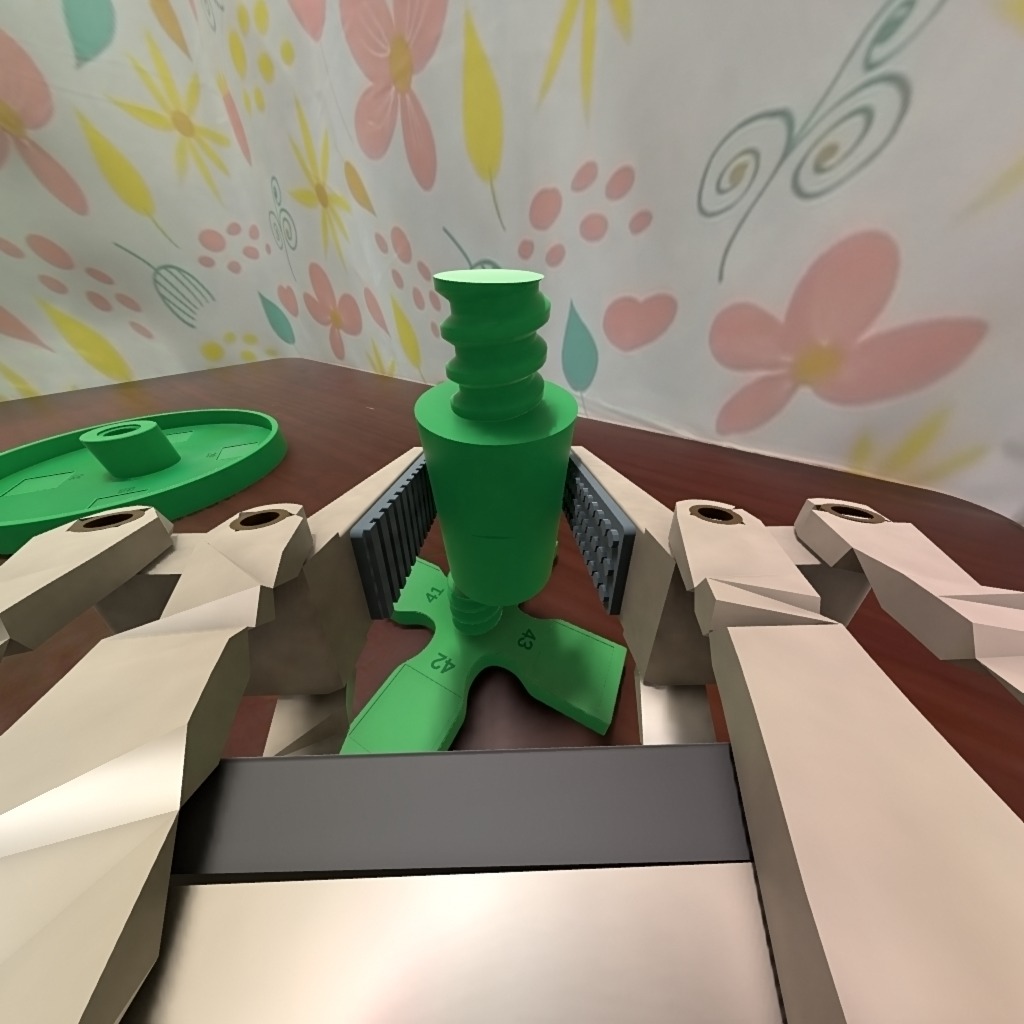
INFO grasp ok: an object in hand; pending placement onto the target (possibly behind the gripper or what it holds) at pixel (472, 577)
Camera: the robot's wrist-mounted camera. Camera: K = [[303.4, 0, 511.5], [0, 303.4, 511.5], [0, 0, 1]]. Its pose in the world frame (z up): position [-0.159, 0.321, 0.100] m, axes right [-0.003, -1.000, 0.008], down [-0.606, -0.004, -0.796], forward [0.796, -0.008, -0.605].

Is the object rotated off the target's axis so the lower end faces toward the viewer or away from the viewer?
Away
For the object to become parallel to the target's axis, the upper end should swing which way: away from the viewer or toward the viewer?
Away
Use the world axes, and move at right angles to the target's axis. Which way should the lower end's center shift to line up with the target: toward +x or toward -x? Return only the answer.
-x
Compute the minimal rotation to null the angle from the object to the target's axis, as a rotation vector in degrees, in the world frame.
[0, 6, 0]
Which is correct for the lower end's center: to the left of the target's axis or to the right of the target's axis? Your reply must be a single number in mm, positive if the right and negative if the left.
12.2
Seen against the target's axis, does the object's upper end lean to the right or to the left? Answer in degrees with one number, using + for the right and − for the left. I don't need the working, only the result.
-0.7
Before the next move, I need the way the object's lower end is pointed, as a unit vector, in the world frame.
[0.11, 0.00, -0.99]
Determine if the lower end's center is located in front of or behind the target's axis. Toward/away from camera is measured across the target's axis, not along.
Behind
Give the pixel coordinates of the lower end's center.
(501, 559)
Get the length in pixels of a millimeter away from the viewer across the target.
1.8
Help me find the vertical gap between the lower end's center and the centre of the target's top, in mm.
7.1 mm
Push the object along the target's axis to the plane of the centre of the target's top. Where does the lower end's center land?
(501, 571)
